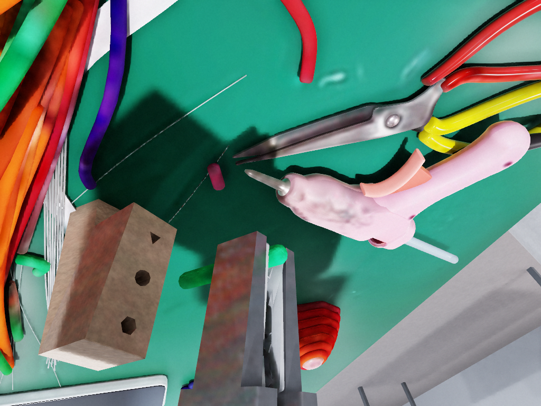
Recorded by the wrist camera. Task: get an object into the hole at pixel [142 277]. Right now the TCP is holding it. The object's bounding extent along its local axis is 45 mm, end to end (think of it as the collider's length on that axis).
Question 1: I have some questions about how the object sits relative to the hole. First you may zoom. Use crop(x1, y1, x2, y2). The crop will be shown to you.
crop(70, 190, 230, 350)
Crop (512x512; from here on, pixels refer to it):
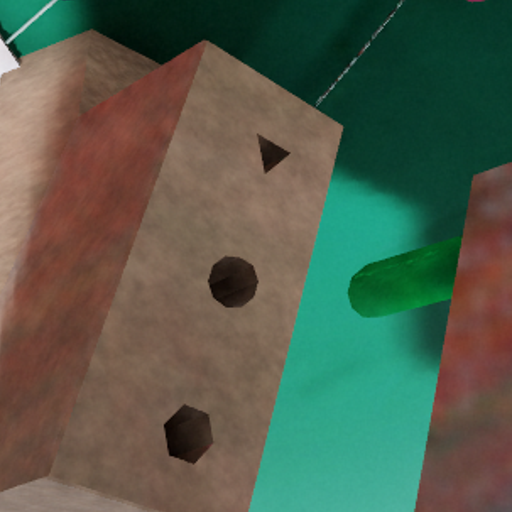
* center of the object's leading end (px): (363, 293)
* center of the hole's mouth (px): (233, 281)
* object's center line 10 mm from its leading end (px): (424, 276)
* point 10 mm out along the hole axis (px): (283, 259)
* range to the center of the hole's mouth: 15.7 cm
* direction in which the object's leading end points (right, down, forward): [-0.79, 0.31, 0.54]

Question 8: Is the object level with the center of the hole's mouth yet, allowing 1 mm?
no
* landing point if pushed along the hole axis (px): (219, 350)

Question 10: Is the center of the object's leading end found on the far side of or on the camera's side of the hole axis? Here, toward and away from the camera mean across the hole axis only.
camera's side

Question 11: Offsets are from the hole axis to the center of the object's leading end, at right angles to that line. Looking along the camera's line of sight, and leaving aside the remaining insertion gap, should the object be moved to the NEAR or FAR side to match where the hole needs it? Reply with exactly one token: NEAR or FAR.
FAR

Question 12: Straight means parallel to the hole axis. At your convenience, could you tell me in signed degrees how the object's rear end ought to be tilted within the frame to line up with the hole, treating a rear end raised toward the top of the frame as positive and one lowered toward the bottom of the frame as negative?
+4°

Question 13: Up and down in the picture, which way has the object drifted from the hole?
Down

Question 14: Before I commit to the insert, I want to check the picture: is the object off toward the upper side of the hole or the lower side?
It's off toward the lower side in the picture.
